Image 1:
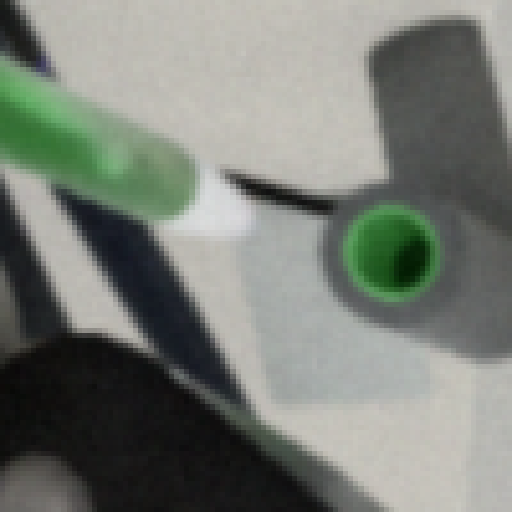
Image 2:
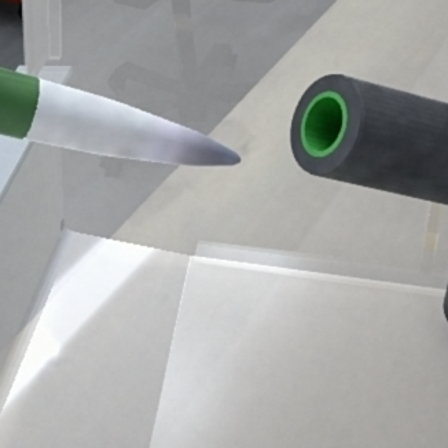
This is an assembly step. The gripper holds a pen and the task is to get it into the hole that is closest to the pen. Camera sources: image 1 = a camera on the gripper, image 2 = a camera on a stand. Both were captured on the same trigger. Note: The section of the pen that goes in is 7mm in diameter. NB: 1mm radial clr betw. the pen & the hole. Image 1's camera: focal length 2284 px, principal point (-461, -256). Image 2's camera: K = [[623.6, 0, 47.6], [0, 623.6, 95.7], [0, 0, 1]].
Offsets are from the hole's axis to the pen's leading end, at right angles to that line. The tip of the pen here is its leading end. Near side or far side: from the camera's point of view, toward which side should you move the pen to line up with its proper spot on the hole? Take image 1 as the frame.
Near side
